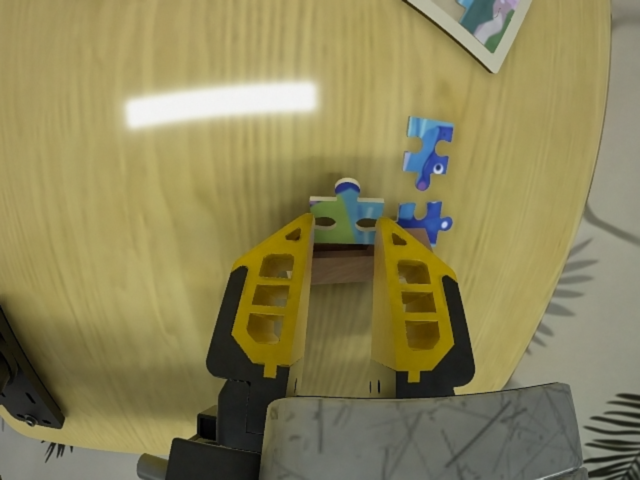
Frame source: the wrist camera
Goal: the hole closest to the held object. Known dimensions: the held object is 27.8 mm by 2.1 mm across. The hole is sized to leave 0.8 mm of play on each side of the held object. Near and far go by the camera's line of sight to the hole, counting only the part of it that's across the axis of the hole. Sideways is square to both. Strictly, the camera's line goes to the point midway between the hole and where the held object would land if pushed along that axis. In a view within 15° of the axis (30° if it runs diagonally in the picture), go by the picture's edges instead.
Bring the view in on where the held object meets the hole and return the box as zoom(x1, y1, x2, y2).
zoom(290, 150, 420, 280)
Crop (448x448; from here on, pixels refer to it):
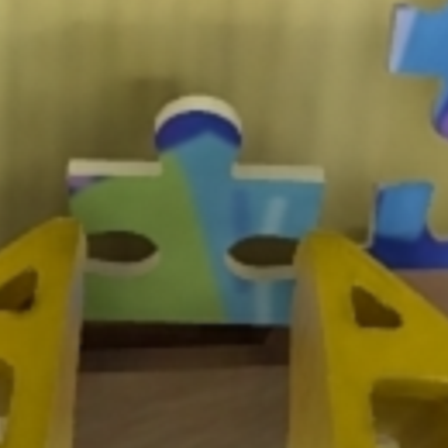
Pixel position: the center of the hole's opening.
(177, 335)
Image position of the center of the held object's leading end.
(189, 315)
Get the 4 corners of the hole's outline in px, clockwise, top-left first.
(66, 326), (277, 320), (283, 343), (70, 350)
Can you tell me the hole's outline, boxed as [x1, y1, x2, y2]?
[66, 320, 283, 350]
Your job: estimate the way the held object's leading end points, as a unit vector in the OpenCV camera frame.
[0.04, 0.54, 0.84]
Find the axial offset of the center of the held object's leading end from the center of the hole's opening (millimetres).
4.8
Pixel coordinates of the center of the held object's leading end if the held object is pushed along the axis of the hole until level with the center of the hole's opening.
(180, 334)
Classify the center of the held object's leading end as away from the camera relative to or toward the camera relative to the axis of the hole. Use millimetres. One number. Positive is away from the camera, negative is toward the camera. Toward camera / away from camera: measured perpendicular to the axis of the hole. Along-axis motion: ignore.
0.3
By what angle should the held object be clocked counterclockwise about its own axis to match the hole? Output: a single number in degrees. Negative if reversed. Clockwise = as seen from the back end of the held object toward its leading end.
11
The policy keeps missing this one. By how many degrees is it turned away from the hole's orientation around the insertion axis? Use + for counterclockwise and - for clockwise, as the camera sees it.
-11°
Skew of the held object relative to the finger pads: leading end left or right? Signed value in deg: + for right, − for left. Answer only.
2
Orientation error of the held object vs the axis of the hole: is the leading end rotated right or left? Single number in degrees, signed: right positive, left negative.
12
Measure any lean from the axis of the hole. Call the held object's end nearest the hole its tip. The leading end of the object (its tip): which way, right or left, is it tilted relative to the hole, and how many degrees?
Right, 12°
